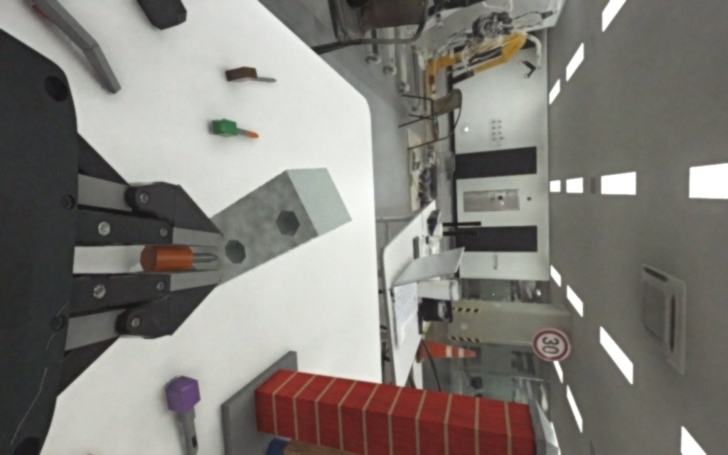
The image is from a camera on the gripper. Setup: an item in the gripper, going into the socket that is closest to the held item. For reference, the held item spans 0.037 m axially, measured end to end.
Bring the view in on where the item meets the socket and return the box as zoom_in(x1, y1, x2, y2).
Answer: zoom_in(130, 180, 310, 360)
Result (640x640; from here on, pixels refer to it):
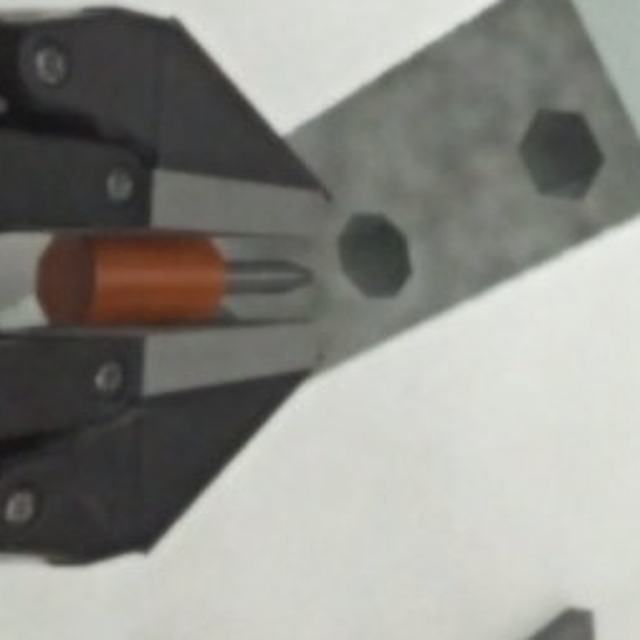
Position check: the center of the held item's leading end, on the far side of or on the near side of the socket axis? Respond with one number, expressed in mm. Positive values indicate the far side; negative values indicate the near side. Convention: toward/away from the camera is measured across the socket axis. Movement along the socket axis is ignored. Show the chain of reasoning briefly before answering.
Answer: Leading end at (311, 276), socket at (374, 256)
Gap along the axis ≈ 3.8 mm
Pushed straight in, it lands at (329, 269)
Its miss has a component of 46.9 px to the far side
Scale that way ≈ 5.01 px/mm
Offset = 46.9 / 5.01 = 9.4 mm
So: 9.4
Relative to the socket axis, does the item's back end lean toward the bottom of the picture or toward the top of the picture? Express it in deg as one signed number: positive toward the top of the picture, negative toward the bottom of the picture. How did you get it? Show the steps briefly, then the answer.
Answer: Leading end at (311, 276)
30 mm back along its center line: (119, 279)
If it were straight, that would be at (138, 339)
The difference has a component of 63.2 px toward the top of the picture
At about 7.76 px/mm, that's 63.2 / 7.76 = 8.1 mm
Its back end leans asin(8.1 / 30) = 16° that way, so its leading end points toward the bottom of the picture
So: 16
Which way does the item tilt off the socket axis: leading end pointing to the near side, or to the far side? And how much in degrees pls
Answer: near side, 1°
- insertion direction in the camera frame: [0.33, -0.19, 0.92]
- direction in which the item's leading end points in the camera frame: [0.43, 0.07, 0.90]
